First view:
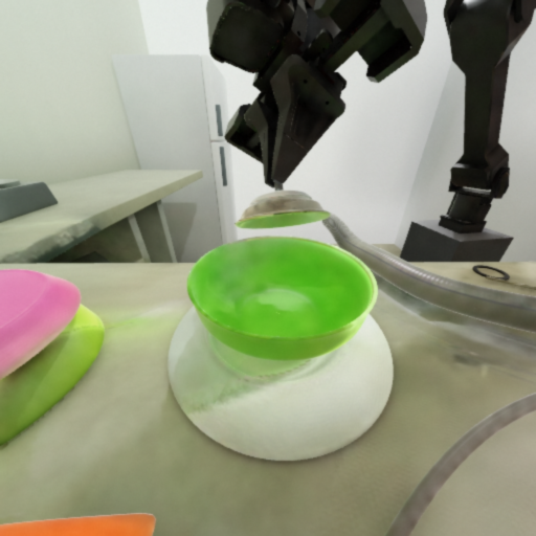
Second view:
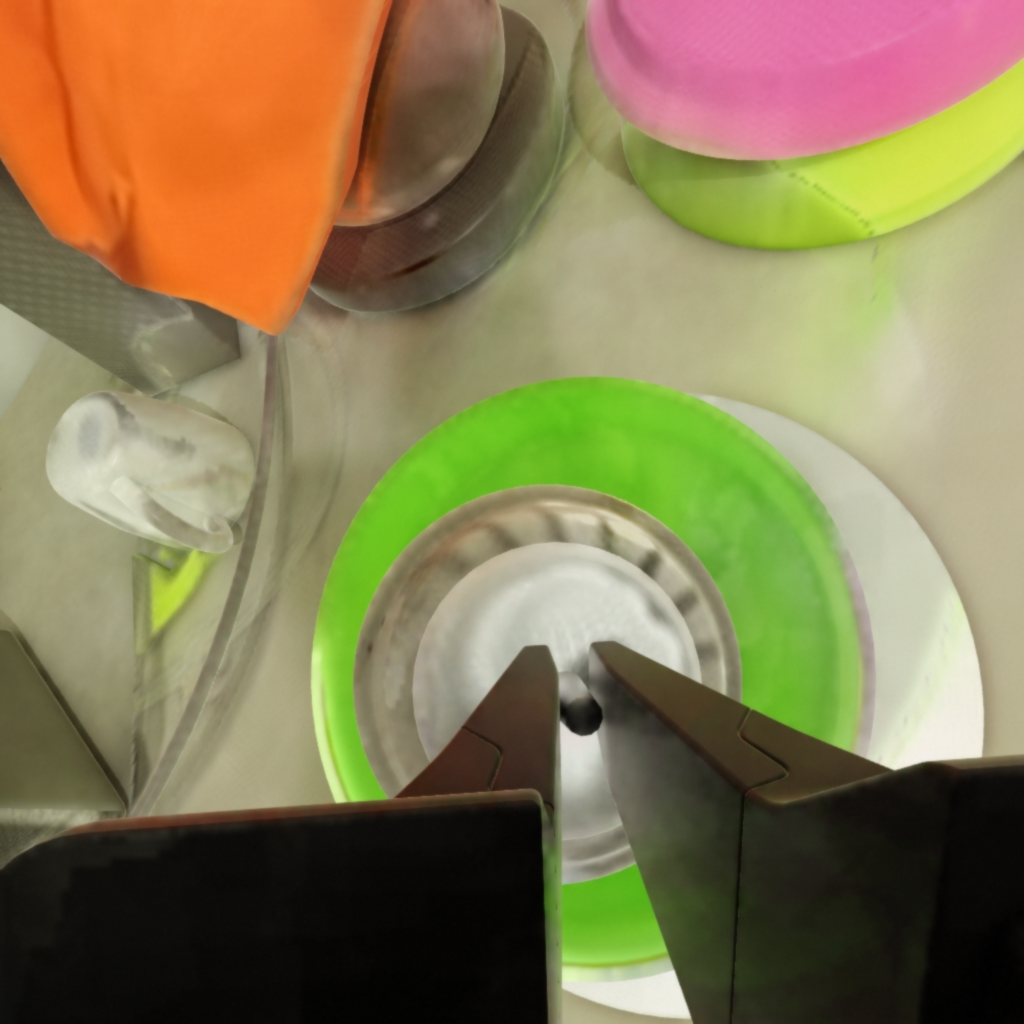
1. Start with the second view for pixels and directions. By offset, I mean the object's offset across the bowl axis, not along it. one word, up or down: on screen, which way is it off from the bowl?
down
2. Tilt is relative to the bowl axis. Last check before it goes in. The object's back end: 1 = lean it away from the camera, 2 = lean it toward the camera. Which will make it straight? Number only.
1
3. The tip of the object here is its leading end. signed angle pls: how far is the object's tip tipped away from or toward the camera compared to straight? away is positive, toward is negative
+26°
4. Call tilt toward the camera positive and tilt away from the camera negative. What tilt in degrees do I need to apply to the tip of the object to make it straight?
+26°
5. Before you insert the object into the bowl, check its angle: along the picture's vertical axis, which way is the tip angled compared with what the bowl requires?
Up
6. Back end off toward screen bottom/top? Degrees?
Toward screen bottom, 4°
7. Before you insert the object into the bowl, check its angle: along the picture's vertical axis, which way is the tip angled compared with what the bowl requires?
Up
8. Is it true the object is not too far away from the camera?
Yes
